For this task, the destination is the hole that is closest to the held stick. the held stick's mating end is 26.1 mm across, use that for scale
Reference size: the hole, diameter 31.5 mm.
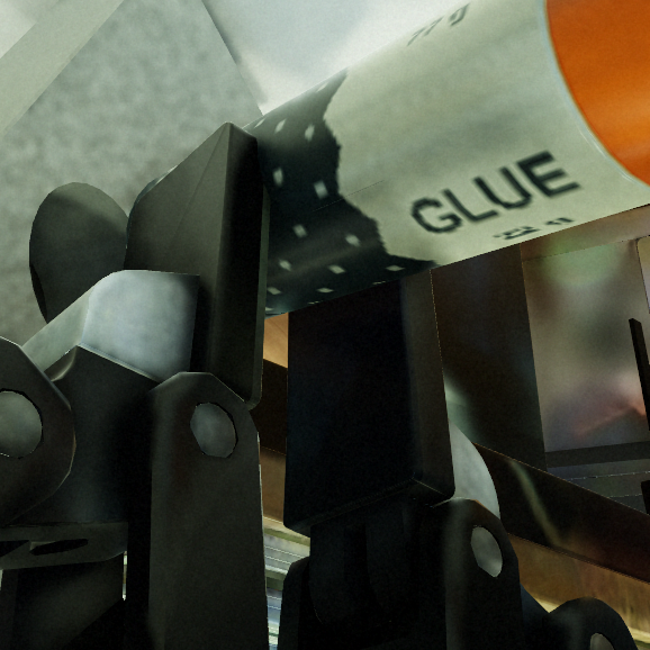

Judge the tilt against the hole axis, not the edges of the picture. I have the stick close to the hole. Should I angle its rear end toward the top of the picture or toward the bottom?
Bottom

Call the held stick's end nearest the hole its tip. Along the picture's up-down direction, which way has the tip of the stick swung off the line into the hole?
Downward

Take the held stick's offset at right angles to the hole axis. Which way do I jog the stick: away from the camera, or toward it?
toward

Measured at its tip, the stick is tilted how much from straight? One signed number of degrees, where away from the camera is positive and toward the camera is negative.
+23°

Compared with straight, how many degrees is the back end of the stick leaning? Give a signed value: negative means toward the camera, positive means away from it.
-23°
